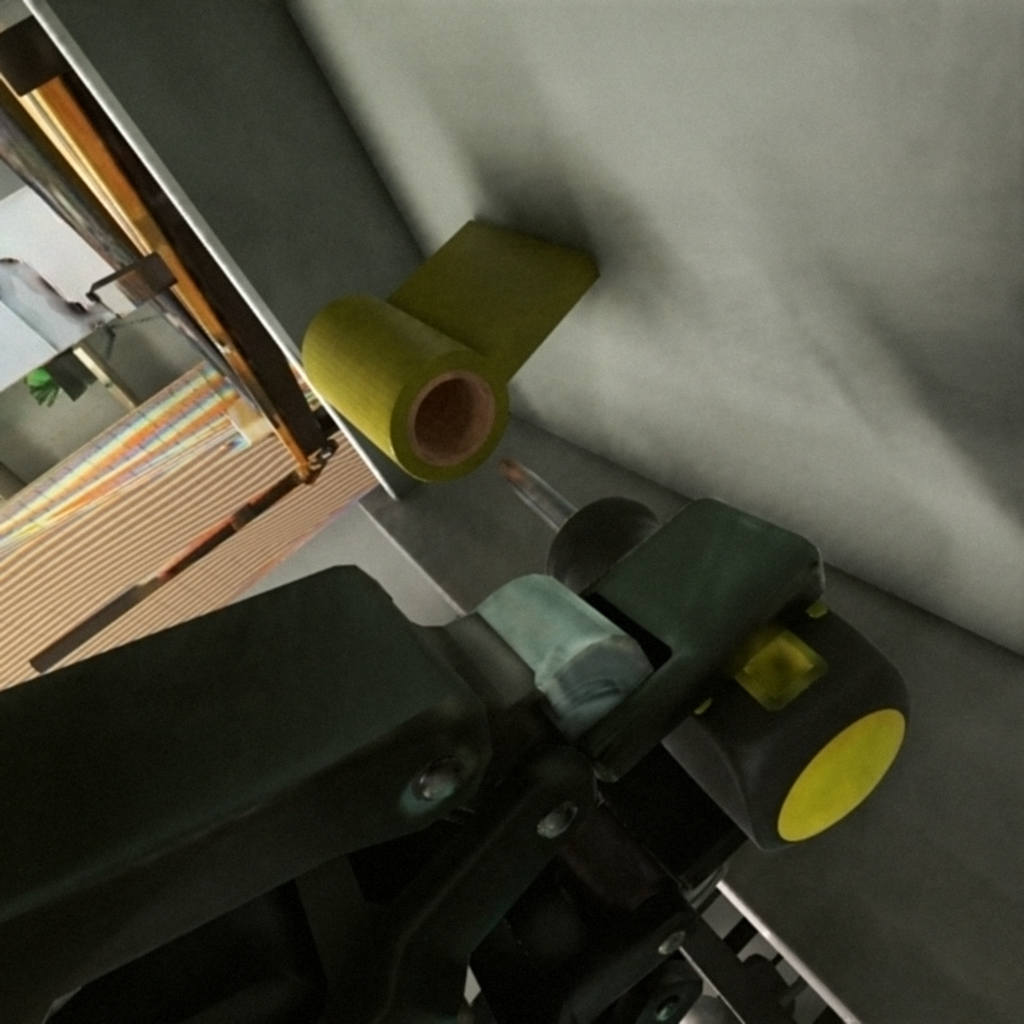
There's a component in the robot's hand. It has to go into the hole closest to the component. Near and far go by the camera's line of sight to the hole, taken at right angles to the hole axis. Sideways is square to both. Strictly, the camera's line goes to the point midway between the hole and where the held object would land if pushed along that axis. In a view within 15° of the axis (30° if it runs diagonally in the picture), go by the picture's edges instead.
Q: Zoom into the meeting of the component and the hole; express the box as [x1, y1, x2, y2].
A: [330, 310, 760, 740]
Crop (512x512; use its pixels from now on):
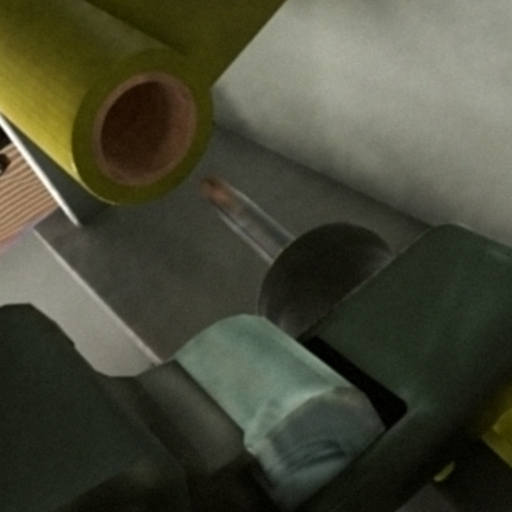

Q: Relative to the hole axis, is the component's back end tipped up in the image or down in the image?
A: Down

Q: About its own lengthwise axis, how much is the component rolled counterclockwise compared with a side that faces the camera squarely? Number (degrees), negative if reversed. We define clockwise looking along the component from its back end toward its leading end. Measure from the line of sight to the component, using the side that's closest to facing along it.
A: -4

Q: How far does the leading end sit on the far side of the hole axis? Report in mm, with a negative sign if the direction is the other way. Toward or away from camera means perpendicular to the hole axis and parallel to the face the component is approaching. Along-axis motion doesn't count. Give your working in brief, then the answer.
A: Leading end at [202, 178], hole at [146, 130]
Gap along the axis ≈ 8.4 mm
Pushed straight in, it lands at [179, 162]
Its miss has a component of 46.0 px farther from the camera
Scale that way ≈ 3.97 px/mm
Offset = 46.0 / 3.97 = 11.6 mm
So: 11.6

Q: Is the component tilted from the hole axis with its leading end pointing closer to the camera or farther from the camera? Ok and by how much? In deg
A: 5° farther

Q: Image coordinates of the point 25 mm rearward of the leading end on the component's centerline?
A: [265, 237]

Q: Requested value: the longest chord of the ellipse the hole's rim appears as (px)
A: 102

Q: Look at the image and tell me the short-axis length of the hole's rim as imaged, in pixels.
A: 81

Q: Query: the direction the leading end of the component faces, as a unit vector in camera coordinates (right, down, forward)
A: [-0.45, -0.46, 0.76]

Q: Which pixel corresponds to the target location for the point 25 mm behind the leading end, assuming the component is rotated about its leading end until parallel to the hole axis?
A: [279, 234]

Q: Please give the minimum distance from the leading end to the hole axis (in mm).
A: 11.7
